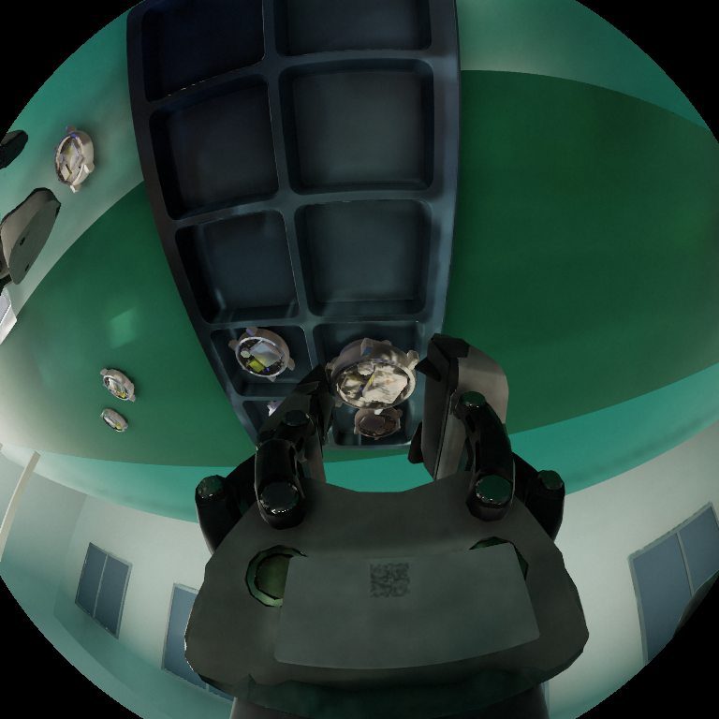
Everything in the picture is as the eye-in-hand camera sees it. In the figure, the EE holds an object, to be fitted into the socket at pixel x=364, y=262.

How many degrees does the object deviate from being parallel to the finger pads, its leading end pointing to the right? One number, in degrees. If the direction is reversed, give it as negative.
0

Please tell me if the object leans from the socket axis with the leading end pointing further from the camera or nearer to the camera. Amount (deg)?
Nearer, 5°

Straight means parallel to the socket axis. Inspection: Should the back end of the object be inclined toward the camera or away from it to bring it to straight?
The back end should be inclined 5° toward the camera.

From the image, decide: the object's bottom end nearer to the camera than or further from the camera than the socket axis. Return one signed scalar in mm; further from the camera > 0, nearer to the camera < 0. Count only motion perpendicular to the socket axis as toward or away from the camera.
35.6

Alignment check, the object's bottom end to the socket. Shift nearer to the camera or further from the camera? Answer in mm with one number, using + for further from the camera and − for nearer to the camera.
-35.6

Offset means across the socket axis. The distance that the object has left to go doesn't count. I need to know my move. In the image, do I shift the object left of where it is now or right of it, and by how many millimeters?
Left of it, 2.7 mm

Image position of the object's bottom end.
(373, 370)

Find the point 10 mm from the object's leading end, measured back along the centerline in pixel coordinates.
(373, 387)

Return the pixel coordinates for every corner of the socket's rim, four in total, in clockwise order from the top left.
(293, 206), (431, 201), (424, 313), (310, 316)

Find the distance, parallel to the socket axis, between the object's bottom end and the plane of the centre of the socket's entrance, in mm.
38.9 mm

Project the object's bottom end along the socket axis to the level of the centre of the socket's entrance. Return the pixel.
(371, 321)

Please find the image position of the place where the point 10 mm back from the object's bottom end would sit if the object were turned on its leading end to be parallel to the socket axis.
(373, 386)
